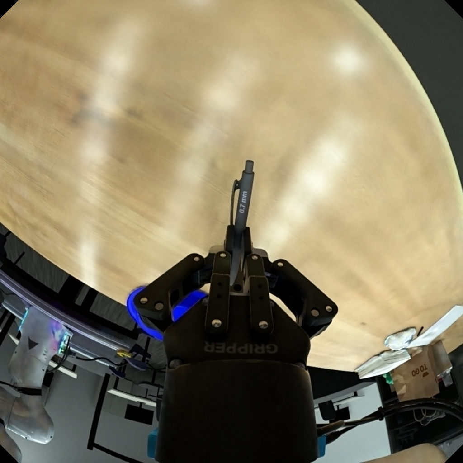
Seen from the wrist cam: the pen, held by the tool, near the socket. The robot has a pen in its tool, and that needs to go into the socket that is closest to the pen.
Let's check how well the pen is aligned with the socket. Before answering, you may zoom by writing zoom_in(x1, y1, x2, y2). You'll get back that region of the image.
zoom_in(170, 230, 270, 330)
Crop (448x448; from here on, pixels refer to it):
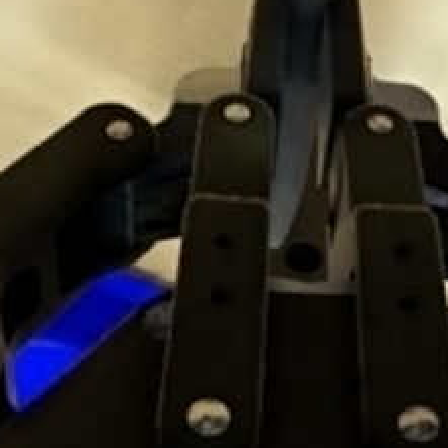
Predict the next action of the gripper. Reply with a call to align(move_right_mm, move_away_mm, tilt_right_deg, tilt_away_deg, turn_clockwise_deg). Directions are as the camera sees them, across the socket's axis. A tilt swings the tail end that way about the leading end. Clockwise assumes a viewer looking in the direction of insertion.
align(8.0, 3.2, 0, 0, 0)
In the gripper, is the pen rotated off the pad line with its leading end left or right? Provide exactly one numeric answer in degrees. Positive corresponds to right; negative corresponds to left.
-1
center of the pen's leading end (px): [273, 243]
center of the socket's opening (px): [303, 257]
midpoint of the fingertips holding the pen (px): [302, 21]
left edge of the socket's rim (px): [283, 254]
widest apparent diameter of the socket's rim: 39 px
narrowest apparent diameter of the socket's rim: 30 px
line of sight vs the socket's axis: 39°
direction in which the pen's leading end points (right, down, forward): [-0.09, 0.81, 0.58]
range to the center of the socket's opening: 24.9 cm
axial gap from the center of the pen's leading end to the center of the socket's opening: 8 mm
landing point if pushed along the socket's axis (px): [270, 262]
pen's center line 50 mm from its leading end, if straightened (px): [293, 92]
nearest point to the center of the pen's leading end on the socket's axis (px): [306, 238]
